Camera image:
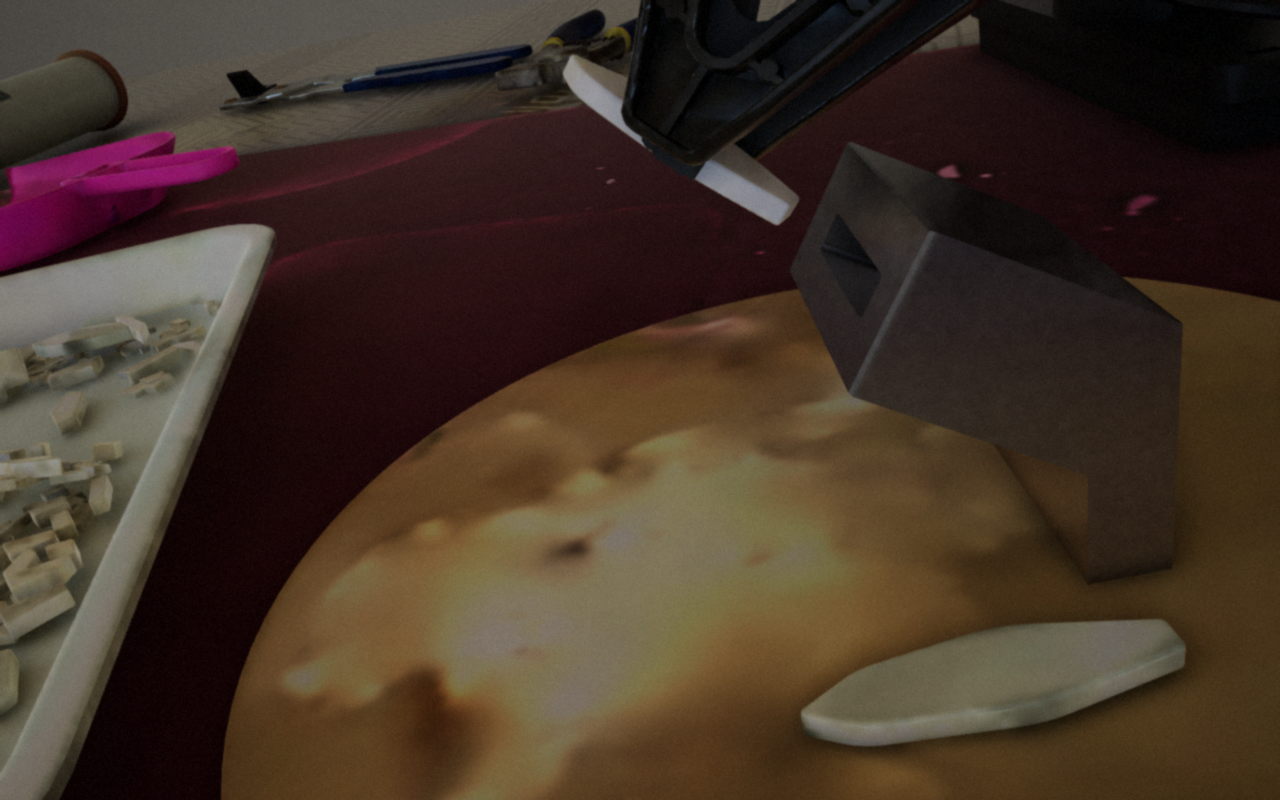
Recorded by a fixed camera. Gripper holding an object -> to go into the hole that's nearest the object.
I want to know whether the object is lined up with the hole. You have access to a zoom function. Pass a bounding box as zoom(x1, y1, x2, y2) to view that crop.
zoom(440, 0, 920, 480)
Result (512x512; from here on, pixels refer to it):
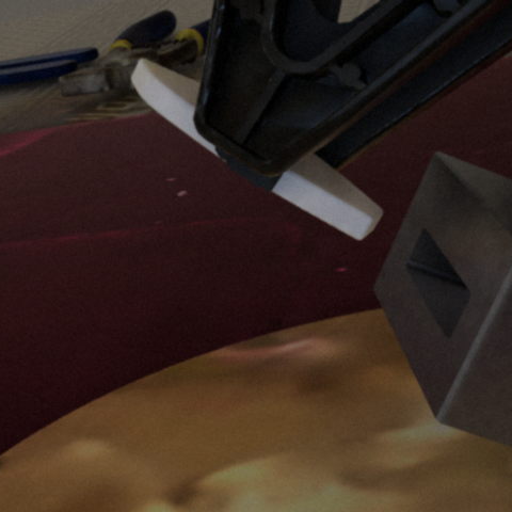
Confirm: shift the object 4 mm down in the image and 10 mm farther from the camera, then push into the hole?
Not yet. That move goes the wrong way. Swing the object's rear end 14° down in the image and 24° closer to the camera, pivoting on its leading end. Shift the object 4 mm down in the image and 10 mm closer to the camera. Then guide it straight in.
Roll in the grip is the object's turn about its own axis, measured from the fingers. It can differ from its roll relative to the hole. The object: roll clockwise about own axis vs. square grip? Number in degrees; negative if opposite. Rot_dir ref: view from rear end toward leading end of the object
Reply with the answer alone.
5
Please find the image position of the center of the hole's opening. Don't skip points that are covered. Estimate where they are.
(435, 280)
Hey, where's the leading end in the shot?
(376, 228)
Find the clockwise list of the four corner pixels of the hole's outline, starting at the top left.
(423, 226), (472, 294), (448, 342), (404, 268)
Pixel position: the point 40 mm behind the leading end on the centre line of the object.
(147, 73)
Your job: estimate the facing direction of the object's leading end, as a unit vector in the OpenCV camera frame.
[0.79, 0.58, -0.18]
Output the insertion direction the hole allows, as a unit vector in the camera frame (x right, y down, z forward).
[0.94, 0.30, 0.18]
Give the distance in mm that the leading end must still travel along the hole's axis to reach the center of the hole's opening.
7 mm
